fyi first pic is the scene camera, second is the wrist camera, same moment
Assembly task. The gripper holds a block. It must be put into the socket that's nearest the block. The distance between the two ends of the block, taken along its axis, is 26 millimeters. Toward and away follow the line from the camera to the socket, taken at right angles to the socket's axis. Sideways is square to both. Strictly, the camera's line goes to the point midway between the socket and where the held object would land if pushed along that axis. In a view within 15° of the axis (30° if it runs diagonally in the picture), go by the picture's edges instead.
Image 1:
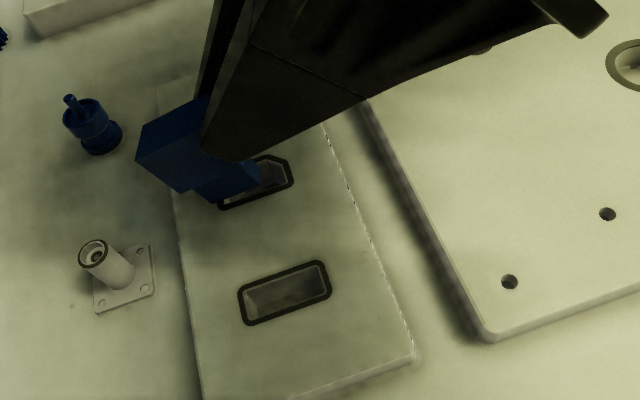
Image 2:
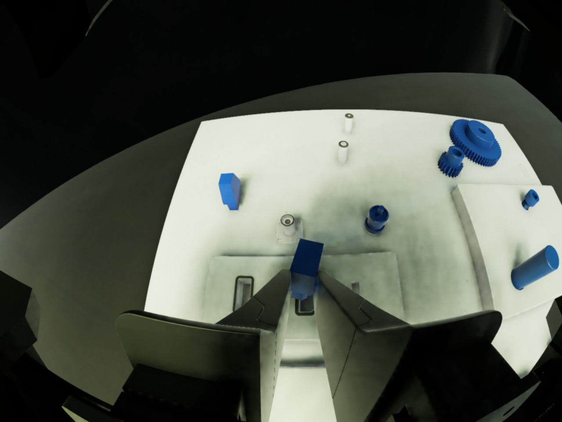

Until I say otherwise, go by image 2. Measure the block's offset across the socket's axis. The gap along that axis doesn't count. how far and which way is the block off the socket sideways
3.3 mm left
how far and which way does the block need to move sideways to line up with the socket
3.3 mm right
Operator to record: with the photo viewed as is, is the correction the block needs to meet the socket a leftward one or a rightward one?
Rightward
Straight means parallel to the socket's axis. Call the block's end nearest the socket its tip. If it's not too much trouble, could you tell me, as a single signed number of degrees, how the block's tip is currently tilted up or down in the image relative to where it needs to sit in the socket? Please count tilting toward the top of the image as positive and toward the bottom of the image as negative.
-18°
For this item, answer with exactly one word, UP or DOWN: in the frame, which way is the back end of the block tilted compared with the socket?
UP
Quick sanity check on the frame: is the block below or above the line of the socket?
Above
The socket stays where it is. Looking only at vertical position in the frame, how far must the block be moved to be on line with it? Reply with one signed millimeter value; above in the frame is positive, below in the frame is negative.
-3.9 mm
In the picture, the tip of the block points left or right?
left
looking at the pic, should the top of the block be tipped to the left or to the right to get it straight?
left
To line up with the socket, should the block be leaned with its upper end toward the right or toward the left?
Its upper end should be leaned toward the left.
